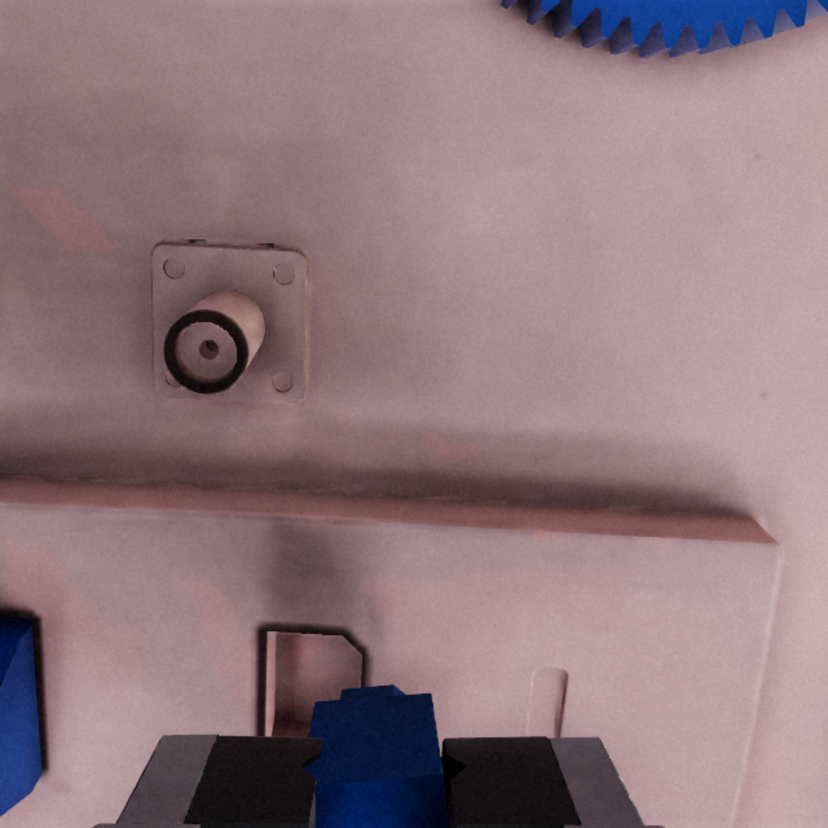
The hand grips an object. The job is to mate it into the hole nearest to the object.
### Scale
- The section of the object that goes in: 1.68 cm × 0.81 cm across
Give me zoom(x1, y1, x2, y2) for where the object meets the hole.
zoom(150, 398, 580, 828)
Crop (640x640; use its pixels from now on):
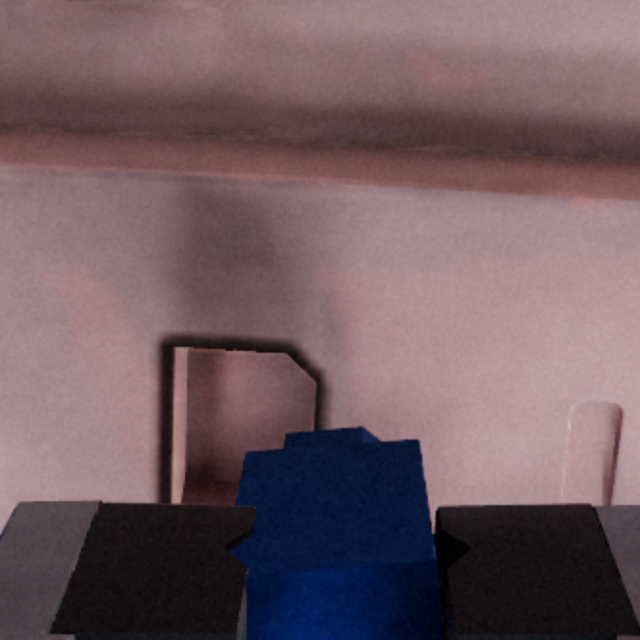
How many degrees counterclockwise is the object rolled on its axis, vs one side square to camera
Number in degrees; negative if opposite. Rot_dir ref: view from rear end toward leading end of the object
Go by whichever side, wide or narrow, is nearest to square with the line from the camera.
6
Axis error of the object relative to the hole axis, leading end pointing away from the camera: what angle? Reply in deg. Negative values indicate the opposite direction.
10
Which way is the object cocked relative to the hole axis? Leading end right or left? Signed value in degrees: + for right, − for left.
1
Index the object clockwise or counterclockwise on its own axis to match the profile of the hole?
clockwise
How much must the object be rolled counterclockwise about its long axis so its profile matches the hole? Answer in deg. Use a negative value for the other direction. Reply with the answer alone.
-8
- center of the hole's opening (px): (241, 462)
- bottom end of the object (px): (347, 535)
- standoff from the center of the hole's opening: 9.3 mm
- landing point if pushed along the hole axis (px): (348, 463)
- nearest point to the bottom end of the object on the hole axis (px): (231, 534)
